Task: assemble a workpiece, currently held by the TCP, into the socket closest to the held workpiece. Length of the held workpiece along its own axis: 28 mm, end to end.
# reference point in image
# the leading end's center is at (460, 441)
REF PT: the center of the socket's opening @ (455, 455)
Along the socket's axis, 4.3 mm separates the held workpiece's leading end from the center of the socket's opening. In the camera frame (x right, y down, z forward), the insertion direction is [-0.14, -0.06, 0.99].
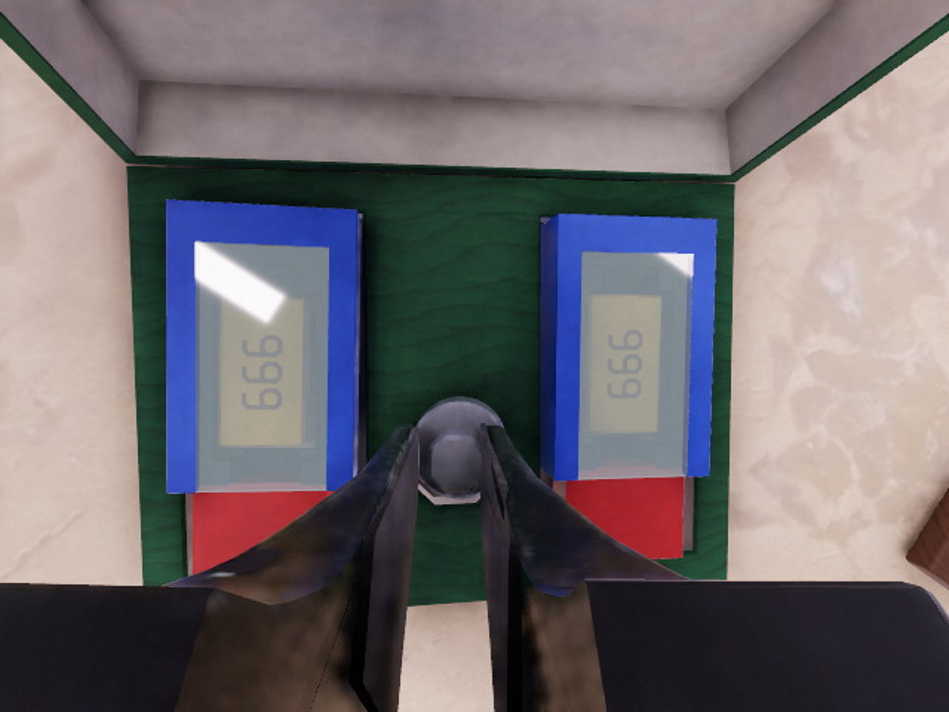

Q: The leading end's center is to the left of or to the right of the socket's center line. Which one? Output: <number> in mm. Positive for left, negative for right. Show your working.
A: Leading end at (460, 441), socket at (455, 455)
Gap along the axis ≈ 4.3 mm
Pushed straight in, it lands at (458, 438)
Its miss has a component of 3.2 px right
Scale that way ≈ 3.43 px/mm
Offset = 3.2 / 3.43 = 0.9 mm
Final answer: -0.9
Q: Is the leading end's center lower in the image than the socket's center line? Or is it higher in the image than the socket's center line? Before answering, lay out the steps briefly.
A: Leading end at (460, 441), socket at (455, 455)
Gap along the axis ≈ 4.3 mm
Pushed straight in, it lands at (458, 438)
Its miss has a component of 16.9 px toward the top of the picture
Scale that way ≈ 3.42 px/mm
Offset = 16.9 / 3.42 = 4.9 mm
Final answer: Higher
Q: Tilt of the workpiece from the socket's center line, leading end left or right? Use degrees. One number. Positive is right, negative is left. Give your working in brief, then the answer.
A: Leading end at (460, 441)
20 mm back along its center line: (458, 457)
If it were straight, that would be at (469, 457)
The difference has a component of 11.6 px left
At about 4.0 px/mm, that's 11.6 / 4.0 = 2.9 mm
Its back end leans asin(2.9 / 20) = 8° that way, so its leading end points right
Final answer: 8
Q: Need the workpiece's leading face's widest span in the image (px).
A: 92
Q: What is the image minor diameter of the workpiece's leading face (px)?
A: 91
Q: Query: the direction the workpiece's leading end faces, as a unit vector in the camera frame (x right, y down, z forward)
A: [0.00, -0.05, 1.00]
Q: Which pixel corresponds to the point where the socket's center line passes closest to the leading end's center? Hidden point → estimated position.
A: (457, 459)
